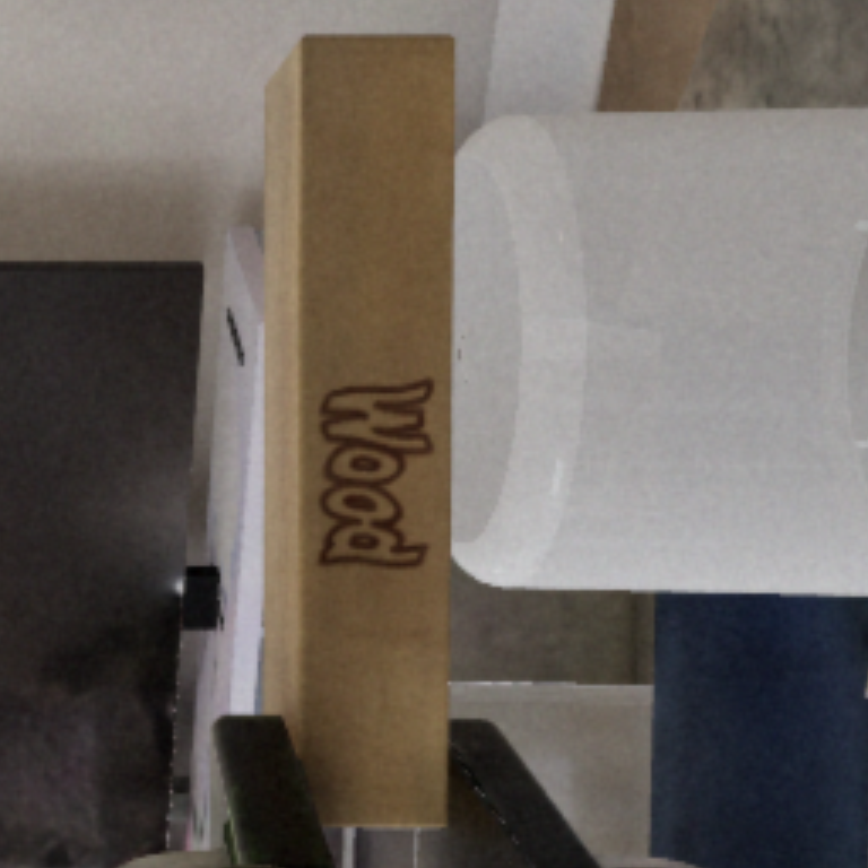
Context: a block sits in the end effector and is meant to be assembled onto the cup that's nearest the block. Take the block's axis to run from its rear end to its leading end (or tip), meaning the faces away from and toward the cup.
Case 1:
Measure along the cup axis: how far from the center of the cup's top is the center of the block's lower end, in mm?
1.4 mm
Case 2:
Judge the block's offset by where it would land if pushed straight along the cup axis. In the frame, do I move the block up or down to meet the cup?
up
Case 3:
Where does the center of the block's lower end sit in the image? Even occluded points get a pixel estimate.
[422, 433]
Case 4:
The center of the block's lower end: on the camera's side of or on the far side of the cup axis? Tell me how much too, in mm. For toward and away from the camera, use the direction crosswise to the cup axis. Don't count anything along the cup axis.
9.1 mm to the far side
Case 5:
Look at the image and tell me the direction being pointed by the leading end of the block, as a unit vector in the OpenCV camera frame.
[1.00, -0.01, 0.00]
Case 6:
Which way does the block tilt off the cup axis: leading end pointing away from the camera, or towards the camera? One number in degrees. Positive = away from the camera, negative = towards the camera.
-0.6
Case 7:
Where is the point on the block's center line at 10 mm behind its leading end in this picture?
[323, 433]
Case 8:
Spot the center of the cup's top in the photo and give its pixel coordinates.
[461, 352]
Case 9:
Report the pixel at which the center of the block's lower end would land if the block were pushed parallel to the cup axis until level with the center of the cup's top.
[435, 433]
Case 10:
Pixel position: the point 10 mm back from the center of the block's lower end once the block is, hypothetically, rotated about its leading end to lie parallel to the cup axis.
[323, 432]
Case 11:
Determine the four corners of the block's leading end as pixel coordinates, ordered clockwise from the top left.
[397, 83], [457, 33], [449, 829], [392, 768]
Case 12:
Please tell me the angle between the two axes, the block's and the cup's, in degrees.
0.7
